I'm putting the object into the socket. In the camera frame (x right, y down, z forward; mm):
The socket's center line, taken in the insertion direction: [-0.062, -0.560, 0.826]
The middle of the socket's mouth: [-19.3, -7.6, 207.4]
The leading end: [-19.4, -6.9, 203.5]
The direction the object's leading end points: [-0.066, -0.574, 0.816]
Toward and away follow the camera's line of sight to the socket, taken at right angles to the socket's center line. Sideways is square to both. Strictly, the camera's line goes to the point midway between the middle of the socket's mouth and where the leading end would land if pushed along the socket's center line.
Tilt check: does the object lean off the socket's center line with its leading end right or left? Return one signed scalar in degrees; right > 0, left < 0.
0

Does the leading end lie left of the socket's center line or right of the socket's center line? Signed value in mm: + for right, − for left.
-0.5

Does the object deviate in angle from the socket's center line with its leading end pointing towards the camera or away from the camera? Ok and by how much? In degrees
towards, 1°

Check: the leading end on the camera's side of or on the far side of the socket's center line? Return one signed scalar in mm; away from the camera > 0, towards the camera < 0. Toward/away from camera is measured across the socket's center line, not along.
-1.6
